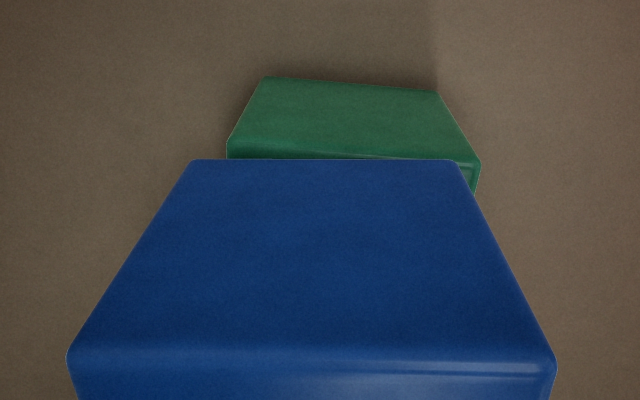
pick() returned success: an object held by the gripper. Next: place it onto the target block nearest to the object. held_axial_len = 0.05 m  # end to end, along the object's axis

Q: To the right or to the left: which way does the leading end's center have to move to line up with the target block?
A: Right
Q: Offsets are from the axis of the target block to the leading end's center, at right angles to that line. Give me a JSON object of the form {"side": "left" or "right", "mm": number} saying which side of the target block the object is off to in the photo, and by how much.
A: {"side": "left", "mm": 4.0}
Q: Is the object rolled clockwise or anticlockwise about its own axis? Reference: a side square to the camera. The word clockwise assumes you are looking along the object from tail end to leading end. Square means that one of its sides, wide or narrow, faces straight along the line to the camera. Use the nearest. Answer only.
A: Anticlockwise
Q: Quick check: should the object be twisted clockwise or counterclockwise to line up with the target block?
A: clockwise
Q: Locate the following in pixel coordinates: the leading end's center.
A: [323, 265]
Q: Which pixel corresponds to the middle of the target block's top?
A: [342, 258]
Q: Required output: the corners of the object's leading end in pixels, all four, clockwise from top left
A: [188, 155], [457, 156], [432, 355], [217, 351]
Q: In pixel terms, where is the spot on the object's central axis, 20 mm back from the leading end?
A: [319, 334]
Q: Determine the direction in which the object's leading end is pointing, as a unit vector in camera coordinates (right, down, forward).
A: [0.03, -0.47, 0.88]
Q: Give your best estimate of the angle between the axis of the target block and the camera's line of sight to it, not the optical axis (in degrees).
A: 35
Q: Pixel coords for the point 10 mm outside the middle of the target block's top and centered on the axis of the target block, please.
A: [342, 287]
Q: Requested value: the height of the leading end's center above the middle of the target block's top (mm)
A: 2.8
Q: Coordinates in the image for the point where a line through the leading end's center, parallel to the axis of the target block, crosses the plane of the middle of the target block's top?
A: [323, 258]
